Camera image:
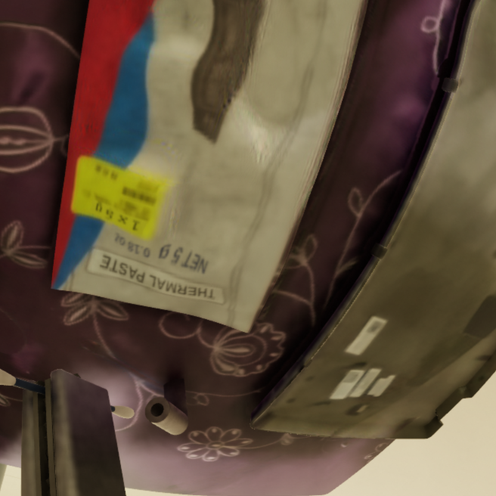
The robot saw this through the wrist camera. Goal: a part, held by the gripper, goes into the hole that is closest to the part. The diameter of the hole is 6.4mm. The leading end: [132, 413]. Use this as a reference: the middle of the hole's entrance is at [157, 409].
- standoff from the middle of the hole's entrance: 16.6 mm
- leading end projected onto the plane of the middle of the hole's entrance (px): [149, 423]
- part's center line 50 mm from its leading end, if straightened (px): [58, 367]
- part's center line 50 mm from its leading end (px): [50, 392]
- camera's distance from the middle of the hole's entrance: 16.9 cm
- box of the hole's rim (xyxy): [150, 403, 163, 416]
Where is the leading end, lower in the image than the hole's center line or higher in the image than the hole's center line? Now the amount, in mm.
lower, 5.6 mm
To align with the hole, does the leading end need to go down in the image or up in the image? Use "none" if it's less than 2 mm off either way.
up
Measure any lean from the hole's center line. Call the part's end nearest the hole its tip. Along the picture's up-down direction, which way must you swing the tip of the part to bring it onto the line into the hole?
Downward
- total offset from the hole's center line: 7.2 mm
